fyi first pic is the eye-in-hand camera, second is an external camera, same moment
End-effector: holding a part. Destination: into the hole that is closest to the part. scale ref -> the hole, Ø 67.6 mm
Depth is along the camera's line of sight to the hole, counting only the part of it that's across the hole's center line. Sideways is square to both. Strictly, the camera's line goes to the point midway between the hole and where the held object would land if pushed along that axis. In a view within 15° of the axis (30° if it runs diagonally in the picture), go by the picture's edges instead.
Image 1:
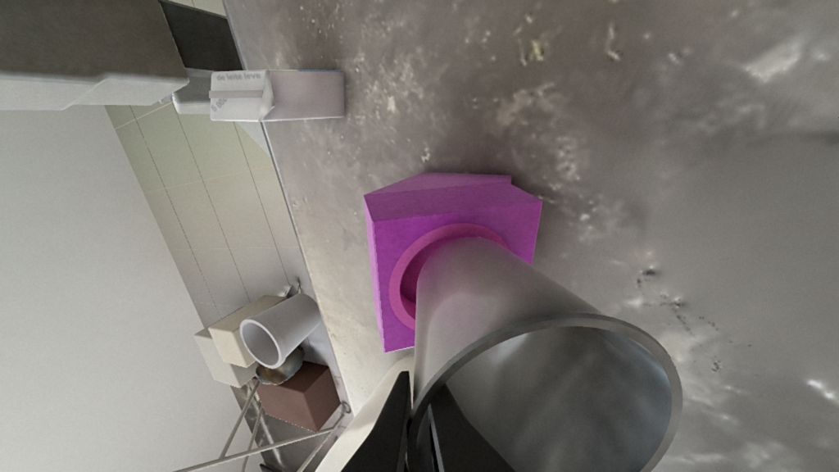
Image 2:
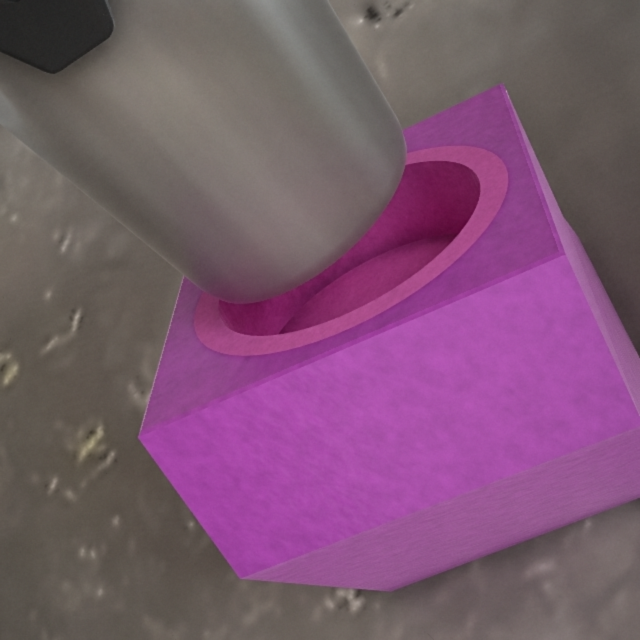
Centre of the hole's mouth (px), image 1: (453, 283)
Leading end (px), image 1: (466, 282)
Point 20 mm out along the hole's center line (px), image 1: (465, 303)
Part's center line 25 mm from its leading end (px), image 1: (478, 305)
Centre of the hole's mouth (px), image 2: (345, 243)
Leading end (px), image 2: (304, 211)
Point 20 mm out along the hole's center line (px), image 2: (305, 171)
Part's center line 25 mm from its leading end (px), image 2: (239, 135)
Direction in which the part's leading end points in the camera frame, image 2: [0.57, 0.62, 0.54]
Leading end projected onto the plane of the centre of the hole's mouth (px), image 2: (323, 244)
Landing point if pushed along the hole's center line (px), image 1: (460, 274)
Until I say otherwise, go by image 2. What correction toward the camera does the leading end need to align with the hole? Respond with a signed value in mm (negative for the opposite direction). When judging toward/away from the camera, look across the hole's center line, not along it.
5.9
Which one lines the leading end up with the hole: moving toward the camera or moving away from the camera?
Toward
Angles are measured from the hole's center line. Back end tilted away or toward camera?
toward
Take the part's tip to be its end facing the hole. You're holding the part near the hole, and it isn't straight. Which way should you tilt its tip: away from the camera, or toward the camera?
toward
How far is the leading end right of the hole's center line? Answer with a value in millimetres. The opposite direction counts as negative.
-4.7
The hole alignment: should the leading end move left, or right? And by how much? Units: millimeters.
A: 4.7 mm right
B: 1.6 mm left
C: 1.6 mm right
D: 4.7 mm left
A
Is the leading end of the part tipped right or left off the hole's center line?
Right
